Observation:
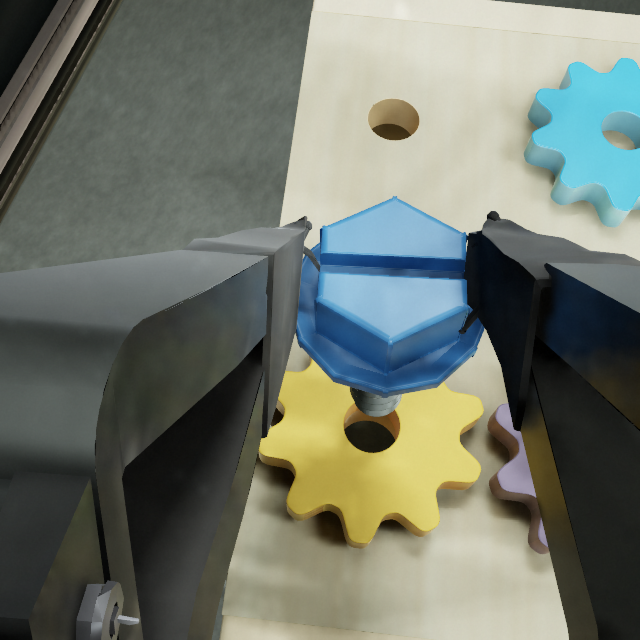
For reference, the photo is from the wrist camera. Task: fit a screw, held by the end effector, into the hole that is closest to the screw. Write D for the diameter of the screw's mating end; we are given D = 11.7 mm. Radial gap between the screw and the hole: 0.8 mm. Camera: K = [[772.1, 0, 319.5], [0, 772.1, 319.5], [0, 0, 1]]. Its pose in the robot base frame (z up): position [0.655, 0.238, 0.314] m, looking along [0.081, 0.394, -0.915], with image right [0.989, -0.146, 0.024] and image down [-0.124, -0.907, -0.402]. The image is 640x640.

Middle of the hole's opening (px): x=371, y=424
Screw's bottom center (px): x=377, y=395
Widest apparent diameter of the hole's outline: 57 px
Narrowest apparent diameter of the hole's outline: 54 px
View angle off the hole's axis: 17°
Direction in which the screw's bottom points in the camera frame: [0.02, 0.43, 0.90]
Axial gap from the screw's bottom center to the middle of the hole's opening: 11.9 mm
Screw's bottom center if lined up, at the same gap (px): x=376, y=409
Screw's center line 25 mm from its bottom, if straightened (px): x=388, y=355
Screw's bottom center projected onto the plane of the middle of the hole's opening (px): x=372, y=410

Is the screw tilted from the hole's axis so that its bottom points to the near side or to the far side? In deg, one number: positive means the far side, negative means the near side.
-1

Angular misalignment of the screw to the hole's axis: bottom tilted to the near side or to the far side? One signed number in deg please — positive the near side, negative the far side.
1

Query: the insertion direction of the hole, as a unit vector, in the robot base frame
[0.00, 0.00, -1.00]

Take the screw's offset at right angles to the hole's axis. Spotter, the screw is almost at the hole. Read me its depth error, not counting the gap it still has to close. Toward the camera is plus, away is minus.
-3.3 mm

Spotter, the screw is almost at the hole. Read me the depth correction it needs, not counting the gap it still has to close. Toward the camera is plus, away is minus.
+3.3 mm

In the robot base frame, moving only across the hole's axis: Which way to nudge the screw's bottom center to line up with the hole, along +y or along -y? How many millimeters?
3.3 mm -y

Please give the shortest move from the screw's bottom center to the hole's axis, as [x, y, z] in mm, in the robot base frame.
[-0.8, -3.3, 0.0]
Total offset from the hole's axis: 3.4 mm
